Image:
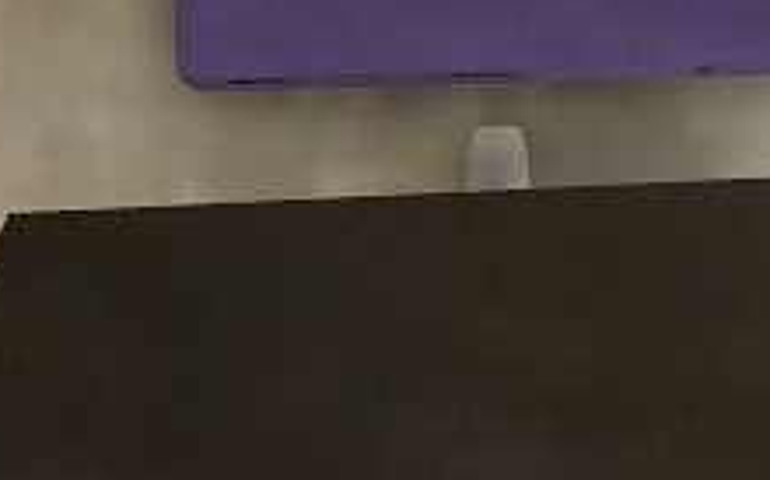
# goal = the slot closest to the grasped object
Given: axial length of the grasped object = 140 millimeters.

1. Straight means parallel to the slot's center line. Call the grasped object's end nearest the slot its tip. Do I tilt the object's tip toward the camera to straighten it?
No.

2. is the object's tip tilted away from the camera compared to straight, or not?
no

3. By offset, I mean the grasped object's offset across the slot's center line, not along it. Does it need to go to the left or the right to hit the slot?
left

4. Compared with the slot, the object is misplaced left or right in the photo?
Right
